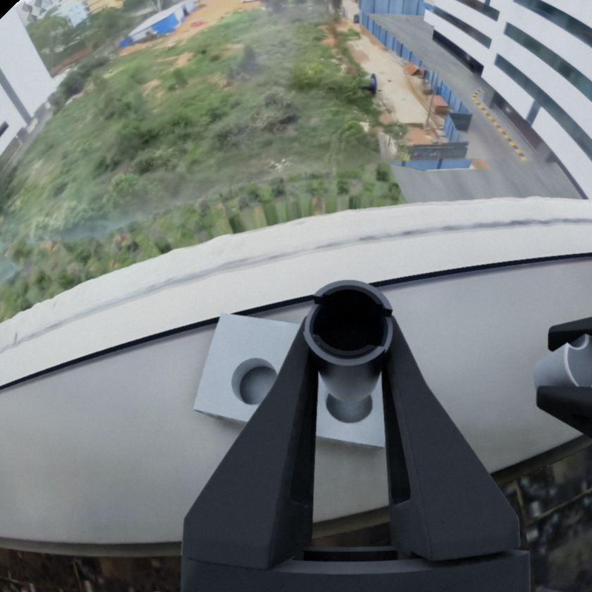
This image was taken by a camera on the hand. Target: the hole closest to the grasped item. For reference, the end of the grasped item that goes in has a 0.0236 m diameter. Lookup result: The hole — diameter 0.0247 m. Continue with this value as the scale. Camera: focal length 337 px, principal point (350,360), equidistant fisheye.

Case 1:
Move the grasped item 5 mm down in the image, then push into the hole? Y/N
No. Tilt the grasped item's top 2 degrees up in the image, pivoting on its bottom. Then make that move, and push it straight in.
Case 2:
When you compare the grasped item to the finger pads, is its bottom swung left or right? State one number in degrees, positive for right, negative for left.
0
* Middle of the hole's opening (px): (349,398)
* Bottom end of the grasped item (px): (350,375)
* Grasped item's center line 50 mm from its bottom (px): (348,334)
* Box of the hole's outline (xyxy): [324, 374, 374, 423]
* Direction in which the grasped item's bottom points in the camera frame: [0.01, 0.27, 0.96]
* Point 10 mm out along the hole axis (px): (350,394)
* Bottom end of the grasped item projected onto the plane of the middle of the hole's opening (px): (349,388)
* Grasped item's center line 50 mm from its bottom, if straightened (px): (353,328)
